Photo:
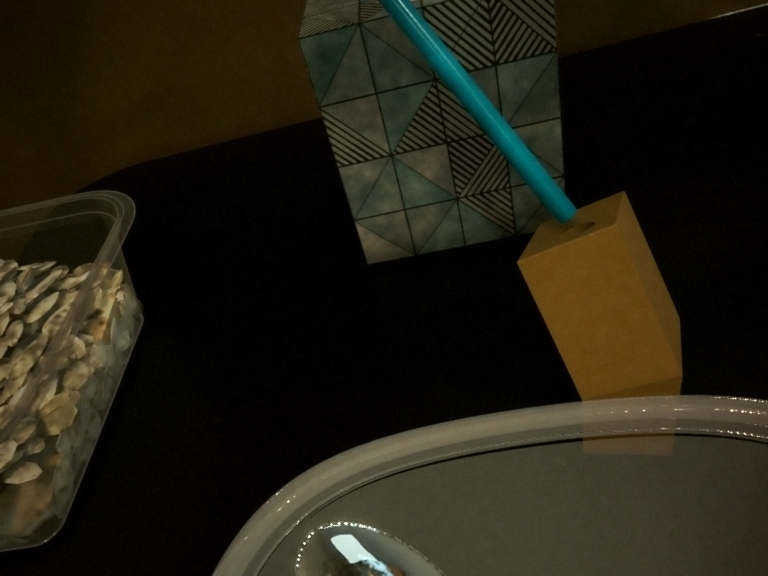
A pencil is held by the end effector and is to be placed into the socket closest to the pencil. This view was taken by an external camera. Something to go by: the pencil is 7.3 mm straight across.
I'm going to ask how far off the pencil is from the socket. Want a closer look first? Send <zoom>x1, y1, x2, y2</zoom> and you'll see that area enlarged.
<zoom>500, 110, 630, 240</zoom>
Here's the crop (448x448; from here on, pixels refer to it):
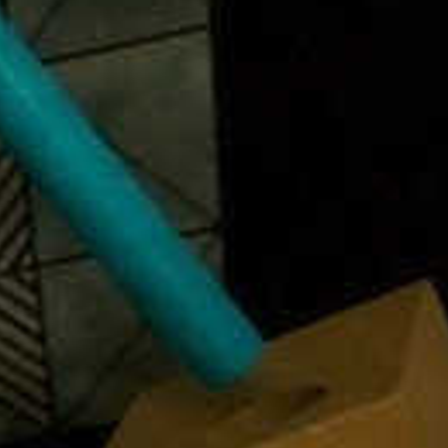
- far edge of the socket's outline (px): [259, 402]
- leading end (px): [238, 371]
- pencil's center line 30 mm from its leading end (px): [45, 134]
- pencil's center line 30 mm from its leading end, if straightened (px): [109, 88]
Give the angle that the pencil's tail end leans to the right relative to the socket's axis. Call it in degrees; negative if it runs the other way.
-13
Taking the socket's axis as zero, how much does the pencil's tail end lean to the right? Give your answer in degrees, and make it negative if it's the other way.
-13
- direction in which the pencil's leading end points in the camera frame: [0.66, 0.72, 0.19]
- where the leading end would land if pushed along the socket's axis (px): [255, 410]
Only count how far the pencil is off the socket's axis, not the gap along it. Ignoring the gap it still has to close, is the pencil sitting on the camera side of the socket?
No
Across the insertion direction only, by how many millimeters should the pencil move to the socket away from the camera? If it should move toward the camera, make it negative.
-3.4 mm
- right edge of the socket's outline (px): [327, 387]
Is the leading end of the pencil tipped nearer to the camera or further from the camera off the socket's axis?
further
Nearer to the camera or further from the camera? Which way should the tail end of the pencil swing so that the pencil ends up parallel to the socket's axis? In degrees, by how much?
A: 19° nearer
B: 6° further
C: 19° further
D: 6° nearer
B
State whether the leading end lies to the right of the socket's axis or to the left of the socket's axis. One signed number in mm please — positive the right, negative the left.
-0.6
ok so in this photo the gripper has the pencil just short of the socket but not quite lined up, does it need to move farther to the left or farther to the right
farther to the right
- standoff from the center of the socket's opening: 4.2 mm
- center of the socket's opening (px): [264, 414]
